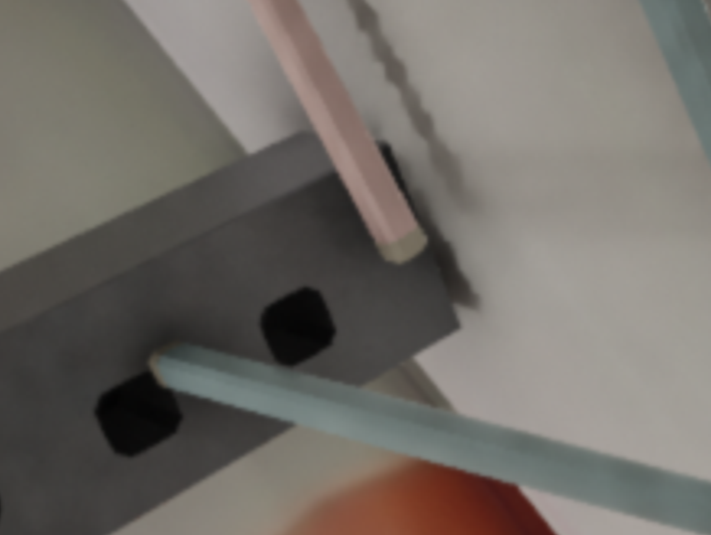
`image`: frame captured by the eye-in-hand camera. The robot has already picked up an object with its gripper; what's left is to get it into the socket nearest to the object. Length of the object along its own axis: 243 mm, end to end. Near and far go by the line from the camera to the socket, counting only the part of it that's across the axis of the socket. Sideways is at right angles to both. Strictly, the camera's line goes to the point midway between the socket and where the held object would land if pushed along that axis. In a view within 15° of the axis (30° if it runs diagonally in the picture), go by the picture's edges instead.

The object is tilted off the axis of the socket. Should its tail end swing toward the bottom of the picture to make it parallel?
yes
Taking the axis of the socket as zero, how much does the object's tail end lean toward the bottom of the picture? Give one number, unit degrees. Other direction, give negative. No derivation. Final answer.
-1.8
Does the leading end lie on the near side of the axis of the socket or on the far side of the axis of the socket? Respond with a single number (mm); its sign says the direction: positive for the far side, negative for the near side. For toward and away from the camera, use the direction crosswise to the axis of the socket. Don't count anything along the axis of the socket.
0.5
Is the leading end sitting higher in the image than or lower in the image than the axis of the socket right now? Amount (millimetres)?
9.6 mm higher
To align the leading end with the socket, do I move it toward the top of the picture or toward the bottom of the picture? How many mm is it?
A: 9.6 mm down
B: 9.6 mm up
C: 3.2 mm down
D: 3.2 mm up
A
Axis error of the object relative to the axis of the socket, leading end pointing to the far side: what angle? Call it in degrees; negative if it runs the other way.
3.8
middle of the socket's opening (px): (139, 414)
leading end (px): (170, 363)
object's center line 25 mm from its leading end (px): (229, 379)
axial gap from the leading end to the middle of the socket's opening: 1.0 mm
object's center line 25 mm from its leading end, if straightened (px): (236, 387)
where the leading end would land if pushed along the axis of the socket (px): (168, 362)
